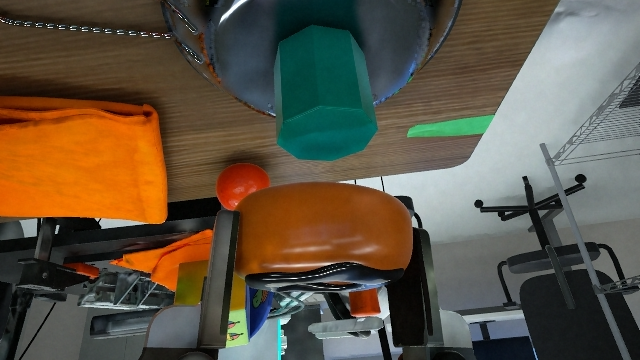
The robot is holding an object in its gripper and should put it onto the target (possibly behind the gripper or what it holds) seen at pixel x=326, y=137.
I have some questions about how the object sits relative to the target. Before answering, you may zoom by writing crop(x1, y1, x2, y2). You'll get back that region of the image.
crop(180, 50, 490, 360)
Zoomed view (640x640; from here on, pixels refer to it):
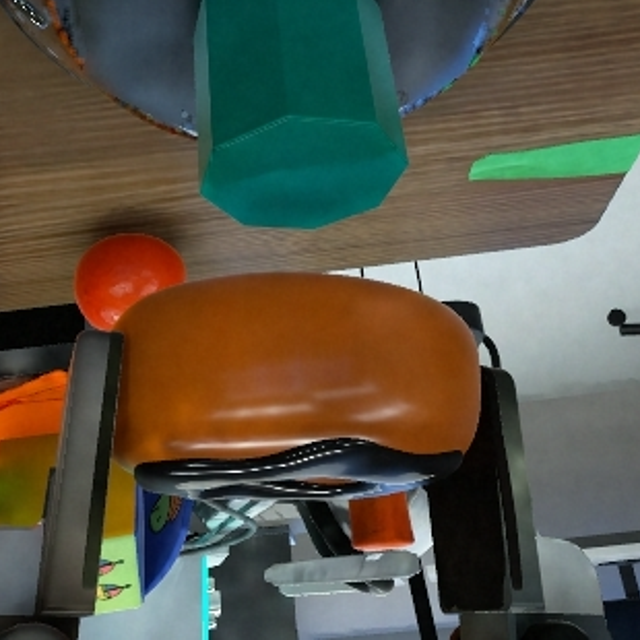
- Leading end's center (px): x=291, y=321
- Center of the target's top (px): x=302, y=181
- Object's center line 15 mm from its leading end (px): x=290, y=408
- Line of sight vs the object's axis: 72 deg
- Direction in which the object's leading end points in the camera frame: [0.02, -0.93, 0.37]
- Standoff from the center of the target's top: 28.4 mm
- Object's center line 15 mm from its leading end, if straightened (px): x=299, y=406
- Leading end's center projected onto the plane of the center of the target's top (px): x=278, y=181
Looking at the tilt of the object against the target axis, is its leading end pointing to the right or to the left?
Right
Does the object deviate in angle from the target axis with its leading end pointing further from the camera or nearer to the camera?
Nearer
